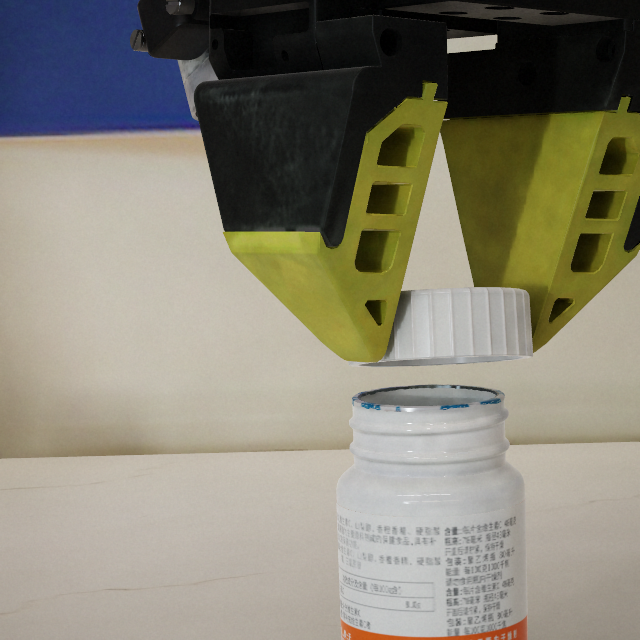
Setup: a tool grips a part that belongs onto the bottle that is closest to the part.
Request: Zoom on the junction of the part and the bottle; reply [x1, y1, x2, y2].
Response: [270, 150, 640, 520]
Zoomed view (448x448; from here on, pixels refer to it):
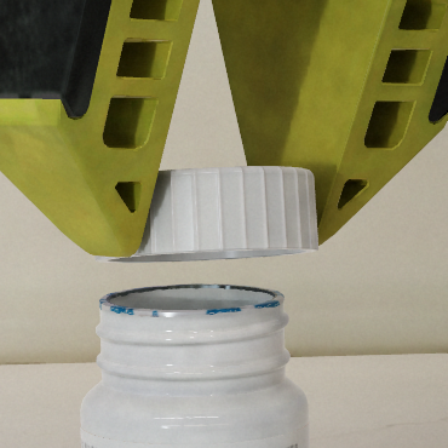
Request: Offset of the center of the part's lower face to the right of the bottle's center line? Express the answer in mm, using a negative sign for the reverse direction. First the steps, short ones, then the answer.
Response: Leading end at (206, 256), bottle at (191, 296)
Gap along the axis ≈ 8.4 mm
Pushed straight on, it lands at (207, 300)
Its miss has a component of 16.1 px to the right
Scale that way ≈ 5.28 px/mm
Offset = 16.1 / 5.28 = 3.0 mm
Answer: 3.0
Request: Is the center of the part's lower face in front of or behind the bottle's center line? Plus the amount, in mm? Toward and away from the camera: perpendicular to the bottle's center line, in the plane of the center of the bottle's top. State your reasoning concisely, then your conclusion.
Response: Leading end at (206, 256), bottle at (191, 296)
Gap along the axis ≈ 8.4 mm
Pushed straight on, it lands at (207, 300)
Its miss has a component of 4.0 px toward the viewer
Scale that way ≈ 0.79 px/mm
Offset = 4.0 / 0.79 = 5.1 mm
Answer: in front, 5.1 mm
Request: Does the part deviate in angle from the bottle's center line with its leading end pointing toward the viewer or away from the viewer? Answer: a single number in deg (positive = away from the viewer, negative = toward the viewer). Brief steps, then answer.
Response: Leading end at (206, 256)
10 mm back along its center line: (204, 203)
If it were straight, that would be at (205, 203)
The difference has a component of 1.1 px away from the viewer
At about 0.61 px/mm, that's 1.1 / 0.61 = 1.8 mm
Its tail end leans asin(1.8 / 10) = 10° that way, so its leading end points toward the viewer
Answer: -10
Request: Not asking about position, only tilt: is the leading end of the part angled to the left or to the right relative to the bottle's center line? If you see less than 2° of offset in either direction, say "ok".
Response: ok
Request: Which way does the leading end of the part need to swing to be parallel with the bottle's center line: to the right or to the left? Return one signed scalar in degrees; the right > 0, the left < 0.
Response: -1
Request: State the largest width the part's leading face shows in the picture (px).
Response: 222 px
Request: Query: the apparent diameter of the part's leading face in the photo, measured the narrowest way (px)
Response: 10 px
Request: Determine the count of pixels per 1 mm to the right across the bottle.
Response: 5.3
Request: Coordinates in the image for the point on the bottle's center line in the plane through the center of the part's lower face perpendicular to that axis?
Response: (190, 252)
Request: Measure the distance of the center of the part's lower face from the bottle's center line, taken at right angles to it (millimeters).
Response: 5.9 mm
